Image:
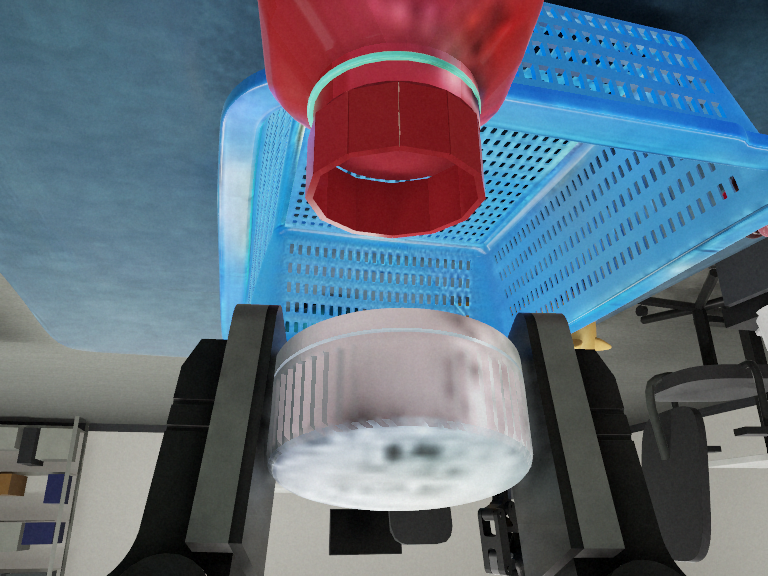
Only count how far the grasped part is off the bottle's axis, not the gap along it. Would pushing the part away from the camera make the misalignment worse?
No

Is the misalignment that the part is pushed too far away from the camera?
No

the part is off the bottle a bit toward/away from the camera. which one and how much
toward, 3 mm

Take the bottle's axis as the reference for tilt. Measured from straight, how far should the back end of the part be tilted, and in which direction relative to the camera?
14°, away from the camera

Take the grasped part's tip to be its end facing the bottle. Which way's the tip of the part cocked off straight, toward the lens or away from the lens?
Away

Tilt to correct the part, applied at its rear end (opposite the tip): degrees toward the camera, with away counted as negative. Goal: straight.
-14°
